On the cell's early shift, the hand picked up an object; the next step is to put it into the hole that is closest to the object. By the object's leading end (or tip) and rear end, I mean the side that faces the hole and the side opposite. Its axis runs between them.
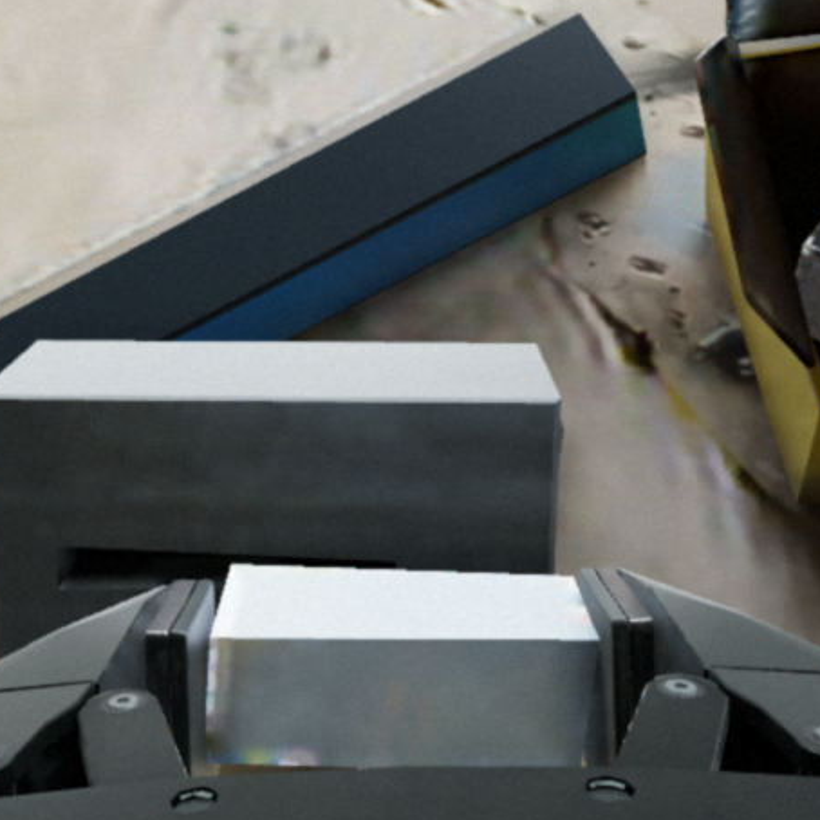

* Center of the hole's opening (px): [225, 566]
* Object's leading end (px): [401, 572]
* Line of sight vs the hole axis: 26.7°
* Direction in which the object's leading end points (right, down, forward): [0.05, -0.23, 0.97]
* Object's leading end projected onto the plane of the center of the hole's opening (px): [400, 518]
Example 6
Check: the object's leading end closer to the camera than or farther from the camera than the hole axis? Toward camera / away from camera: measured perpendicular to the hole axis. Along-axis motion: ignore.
Closer
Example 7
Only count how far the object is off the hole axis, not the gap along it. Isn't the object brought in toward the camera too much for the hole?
Yes
